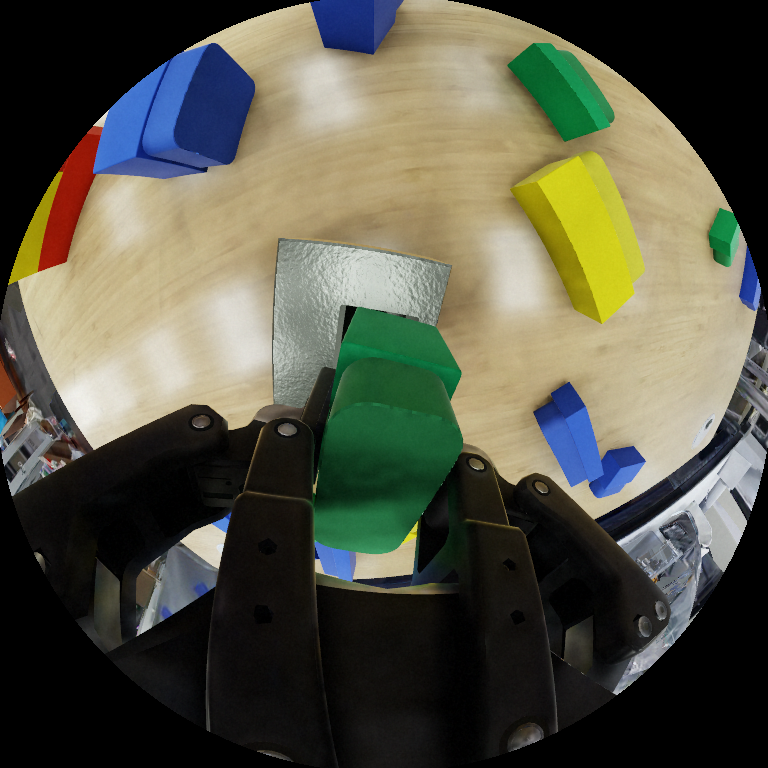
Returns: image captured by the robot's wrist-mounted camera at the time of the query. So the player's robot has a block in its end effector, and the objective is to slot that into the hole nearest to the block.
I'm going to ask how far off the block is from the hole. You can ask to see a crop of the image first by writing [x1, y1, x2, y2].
[200, 230, 530, 560]
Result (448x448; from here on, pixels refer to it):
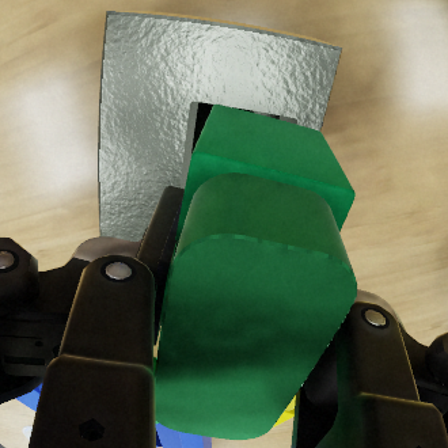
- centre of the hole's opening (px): (227, 202)
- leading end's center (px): (241, 213)
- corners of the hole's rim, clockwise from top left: (190, 100), (298, 118), (256, 280), (172, 269)
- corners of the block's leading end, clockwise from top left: (213, 102), (323, 131), (262, 296), (176, 278)
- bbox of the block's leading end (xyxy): [176, 102, 323, 296]
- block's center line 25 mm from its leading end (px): (238, 263)
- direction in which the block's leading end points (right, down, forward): [0.01, -0.49, 0.87]
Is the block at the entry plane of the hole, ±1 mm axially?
no
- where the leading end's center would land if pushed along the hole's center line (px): (240, 198)
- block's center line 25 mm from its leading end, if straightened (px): (242, 265)
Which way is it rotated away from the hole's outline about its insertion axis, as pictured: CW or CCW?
CW
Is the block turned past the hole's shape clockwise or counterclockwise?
clockwise
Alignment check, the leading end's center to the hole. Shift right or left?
left
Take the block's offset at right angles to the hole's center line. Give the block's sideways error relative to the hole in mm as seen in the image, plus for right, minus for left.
+4.4 mm
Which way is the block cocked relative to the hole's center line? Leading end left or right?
right
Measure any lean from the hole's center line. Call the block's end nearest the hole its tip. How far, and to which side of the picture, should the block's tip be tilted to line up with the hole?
2° to the left
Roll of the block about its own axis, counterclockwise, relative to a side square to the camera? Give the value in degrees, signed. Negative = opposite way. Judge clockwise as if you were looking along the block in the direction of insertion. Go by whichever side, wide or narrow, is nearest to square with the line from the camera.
-11
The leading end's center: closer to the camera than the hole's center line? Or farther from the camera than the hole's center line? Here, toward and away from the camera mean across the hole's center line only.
closer
